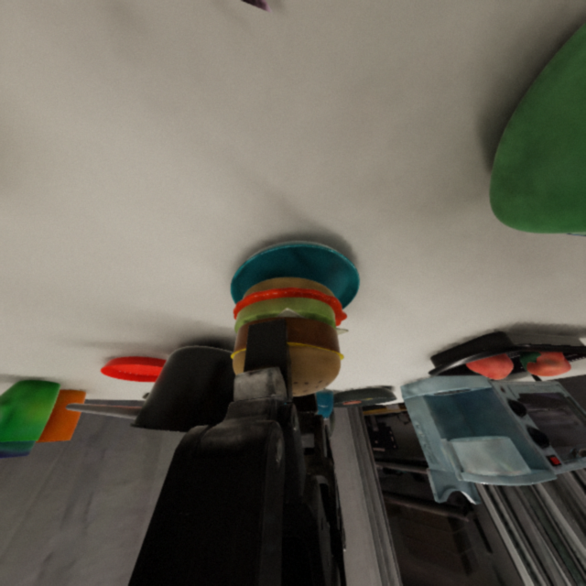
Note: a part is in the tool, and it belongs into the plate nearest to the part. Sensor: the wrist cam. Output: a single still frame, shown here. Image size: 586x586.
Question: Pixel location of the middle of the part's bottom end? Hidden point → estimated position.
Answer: (290, 303)
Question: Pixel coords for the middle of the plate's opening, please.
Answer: (295, 296)
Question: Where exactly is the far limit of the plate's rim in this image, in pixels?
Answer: (297, 324)
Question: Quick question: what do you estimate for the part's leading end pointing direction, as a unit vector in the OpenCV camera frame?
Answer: [0.02, -0.84, 0.54]
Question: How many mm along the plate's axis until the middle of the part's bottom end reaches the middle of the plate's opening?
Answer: 5.4 mm
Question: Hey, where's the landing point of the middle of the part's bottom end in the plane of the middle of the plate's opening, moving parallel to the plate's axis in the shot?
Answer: (290, 297)
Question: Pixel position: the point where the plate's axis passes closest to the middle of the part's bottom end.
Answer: (296, 301)
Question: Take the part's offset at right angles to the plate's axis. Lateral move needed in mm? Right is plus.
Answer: 4.6 mm
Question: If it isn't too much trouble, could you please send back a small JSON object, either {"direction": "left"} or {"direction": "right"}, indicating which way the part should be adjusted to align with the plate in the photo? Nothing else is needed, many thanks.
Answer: {"direction": "right"}
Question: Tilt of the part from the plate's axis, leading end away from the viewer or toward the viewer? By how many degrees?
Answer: Toward, 5°
